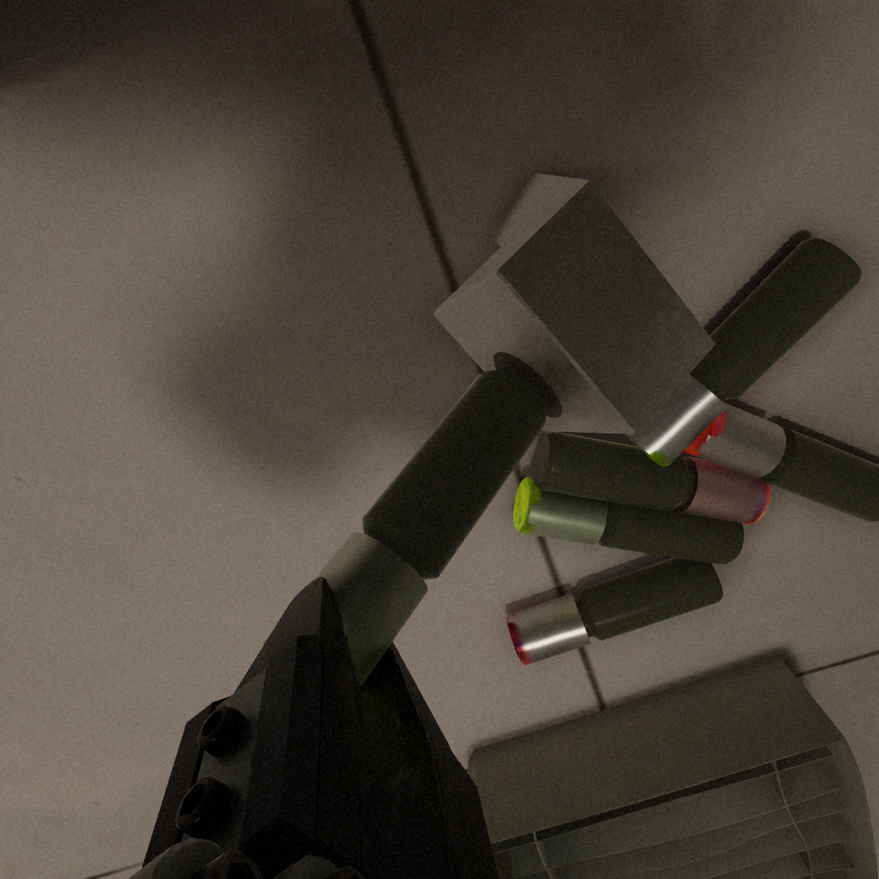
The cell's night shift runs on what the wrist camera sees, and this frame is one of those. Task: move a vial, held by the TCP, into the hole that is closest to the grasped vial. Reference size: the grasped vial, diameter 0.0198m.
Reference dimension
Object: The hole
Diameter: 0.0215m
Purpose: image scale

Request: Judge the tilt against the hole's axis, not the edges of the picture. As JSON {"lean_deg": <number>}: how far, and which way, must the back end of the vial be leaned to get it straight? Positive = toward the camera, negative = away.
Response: {"lean_deg": -16}
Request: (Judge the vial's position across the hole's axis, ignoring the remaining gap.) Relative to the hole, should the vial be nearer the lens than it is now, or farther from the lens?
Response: Nearer
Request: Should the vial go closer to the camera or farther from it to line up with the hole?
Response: Closer
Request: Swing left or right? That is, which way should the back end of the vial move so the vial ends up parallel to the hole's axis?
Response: Left
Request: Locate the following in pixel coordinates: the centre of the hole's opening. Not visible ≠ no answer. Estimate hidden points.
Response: (526, 385)
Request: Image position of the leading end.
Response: (513, 397)
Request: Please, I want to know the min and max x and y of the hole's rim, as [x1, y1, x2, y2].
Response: [493, 351, 561, 417]
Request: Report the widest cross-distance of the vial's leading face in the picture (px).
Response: 79 px
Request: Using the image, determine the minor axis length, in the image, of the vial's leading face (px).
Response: 44 px
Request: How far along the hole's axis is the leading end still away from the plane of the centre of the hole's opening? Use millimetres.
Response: 3.9 mm
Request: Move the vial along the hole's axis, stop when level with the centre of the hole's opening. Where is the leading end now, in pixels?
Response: (524, 386)
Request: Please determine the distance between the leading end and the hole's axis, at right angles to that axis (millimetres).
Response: 1.7 mm
